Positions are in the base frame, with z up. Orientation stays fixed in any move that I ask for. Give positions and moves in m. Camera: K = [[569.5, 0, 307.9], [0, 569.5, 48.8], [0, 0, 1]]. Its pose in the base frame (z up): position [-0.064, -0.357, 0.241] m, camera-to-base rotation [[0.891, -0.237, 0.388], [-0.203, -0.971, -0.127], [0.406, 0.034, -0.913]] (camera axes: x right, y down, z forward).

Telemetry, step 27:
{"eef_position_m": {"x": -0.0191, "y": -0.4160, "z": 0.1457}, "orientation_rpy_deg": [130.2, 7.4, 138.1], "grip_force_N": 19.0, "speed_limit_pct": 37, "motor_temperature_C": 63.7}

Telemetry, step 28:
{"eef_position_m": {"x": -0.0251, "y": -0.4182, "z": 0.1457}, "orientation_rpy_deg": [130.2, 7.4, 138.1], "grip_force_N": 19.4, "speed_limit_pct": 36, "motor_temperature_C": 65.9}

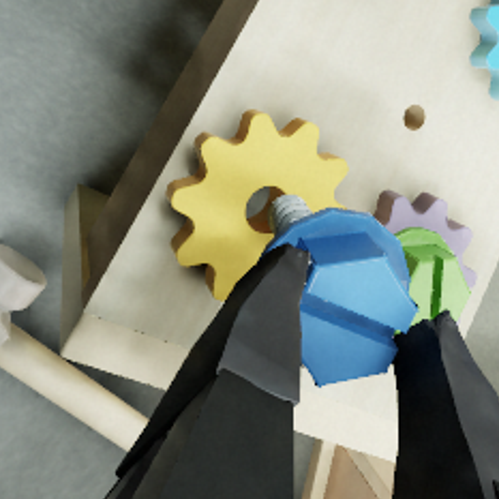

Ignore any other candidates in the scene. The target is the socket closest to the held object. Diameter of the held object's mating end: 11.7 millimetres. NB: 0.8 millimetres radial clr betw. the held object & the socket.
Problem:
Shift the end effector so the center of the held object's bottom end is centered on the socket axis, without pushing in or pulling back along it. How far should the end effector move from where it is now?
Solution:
{"x": -0.0043, "y": 0.0022, "z": 0.0000}
